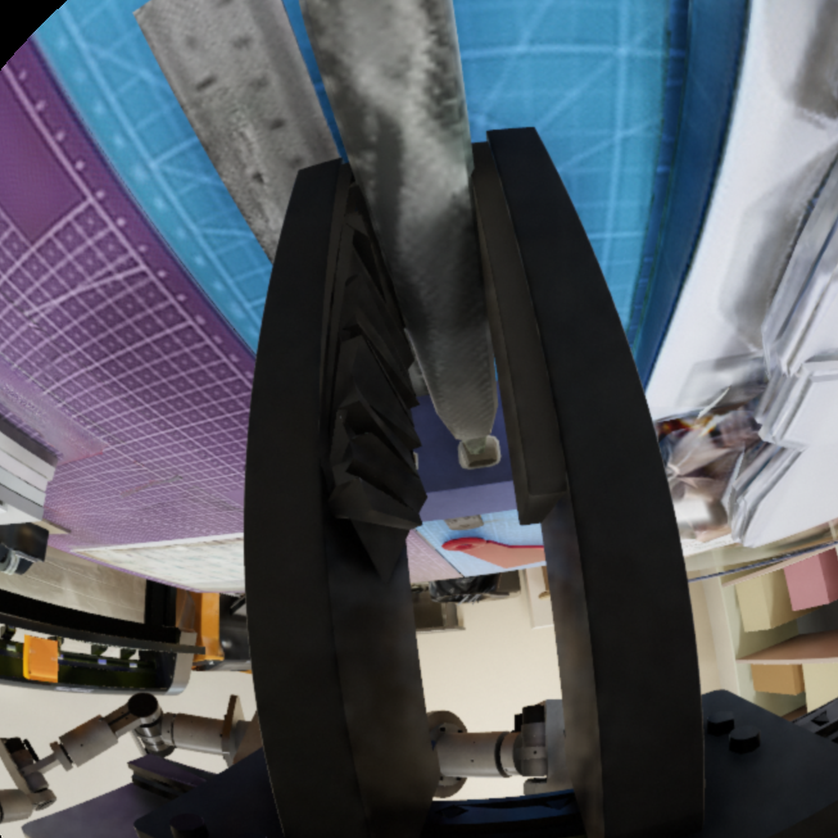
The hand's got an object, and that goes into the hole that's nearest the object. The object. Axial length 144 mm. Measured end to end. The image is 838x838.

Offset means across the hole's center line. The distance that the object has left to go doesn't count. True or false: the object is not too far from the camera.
True
